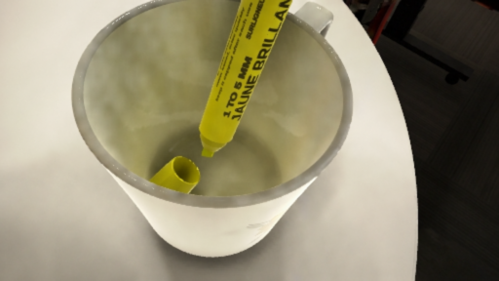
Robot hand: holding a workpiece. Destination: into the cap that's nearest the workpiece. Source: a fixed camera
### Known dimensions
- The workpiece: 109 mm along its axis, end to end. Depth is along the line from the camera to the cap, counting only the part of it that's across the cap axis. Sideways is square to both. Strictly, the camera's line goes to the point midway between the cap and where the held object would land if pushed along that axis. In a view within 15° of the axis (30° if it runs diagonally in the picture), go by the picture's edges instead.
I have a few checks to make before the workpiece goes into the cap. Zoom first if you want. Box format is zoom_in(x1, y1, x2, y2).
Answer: zoom_in(150, 100, 260, 210)
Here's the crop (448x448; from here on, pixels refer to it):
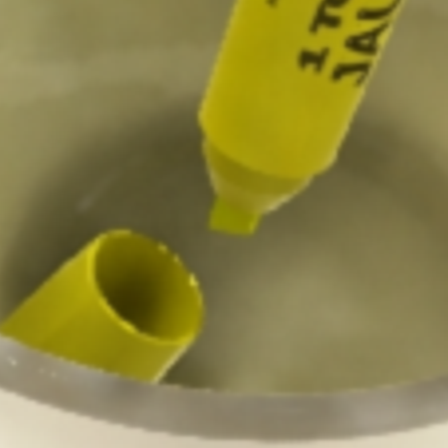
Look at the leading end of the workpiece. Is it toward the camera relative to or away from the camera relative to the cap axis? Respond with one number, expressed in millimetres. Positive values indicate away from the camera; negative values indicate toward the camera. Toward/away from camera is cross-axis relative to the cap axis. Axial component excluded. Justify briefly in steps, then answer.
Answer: Leading end at [224, 234], cap at [147, 286]
Gap along the axis ≈ 6.9 mm
Pushed straight in, it lands at [190, 267]
Its miss has a component of 44.2 px away from the camera
Scale that way ≈ 5.23 px/mm
Offset = 44.2 / 5.23 = 8.5 mm
Final answer: 8.5
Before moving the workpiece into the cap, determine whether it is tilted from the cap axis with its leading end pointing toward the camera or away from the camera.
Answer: Away
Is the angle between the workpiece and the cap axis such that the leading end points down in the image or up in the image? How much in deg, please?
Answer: Down, 19 deg
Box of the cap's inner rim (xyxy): [93, 234, 199, 340]
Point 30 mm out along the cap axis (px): [309, 127]
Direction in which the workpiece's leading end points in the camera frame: [-0.35, 0.76, 0.55]
